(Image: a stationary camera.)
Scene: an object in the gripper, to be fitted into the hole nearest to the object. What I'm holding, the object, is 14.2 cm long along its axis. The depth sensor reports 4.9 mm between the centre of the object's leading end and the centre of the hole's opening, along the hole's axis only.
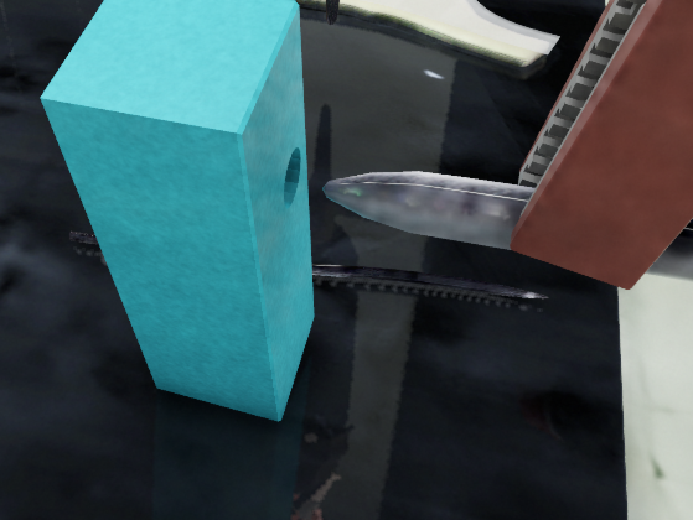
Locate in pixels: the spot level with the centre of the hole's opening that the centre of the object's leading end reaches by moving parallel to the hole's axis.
(295, 183)
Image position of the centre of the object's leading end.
(322, 188)
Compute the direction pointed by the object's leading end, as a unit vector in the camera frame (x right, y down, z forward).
[-0.95, -0.17, 0.27]
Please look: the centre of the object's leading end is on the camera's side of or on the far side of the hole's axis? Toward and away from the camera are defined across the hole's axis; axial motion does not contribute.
far side
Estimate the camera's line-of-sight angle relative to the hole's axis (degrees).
78°
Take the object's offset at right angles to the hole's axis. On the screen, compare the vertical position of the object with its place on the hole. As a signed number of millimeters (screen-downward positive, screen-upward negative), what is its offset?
+0.7 mm
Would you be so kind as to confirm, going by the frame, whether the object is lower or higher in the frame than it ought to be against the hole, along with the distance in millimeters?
Lower, 0.7 mm
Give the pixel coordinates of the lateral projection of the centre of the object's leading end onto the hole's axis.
(319, 183)
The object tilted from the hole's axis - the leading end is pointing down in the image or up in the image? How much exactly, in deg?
down, 1°
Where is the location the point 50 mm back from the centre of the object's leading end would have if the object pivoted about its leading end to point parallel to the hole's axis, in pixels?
(623, 246)
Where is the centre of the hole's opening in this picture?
(292, 178)
